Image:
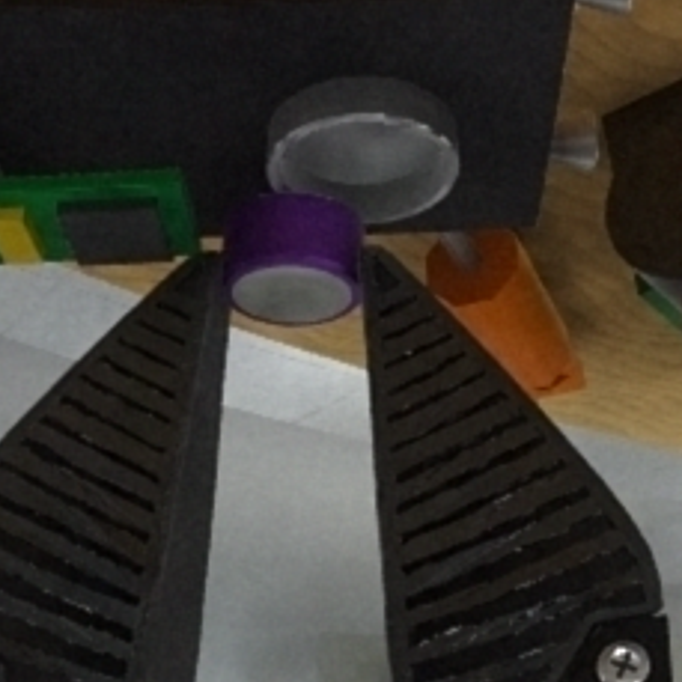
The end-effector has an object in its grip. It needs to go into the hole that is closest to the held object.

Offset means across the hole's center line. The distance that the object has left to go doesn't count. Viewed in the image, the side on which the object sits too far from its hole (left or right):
Left
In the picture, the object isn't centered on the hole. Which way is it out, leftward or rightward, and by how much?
Leftward, 8.4 mm
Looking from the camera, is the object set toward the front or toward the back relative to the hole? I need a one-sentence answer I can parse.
It is set toward the back.
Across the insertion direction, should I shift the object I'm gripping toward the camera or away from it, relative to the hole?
I should shift it toward the camera.
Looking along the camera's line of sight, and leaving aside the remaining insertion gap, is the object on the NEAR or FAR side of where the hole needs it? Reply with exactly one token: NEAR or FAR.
FAR
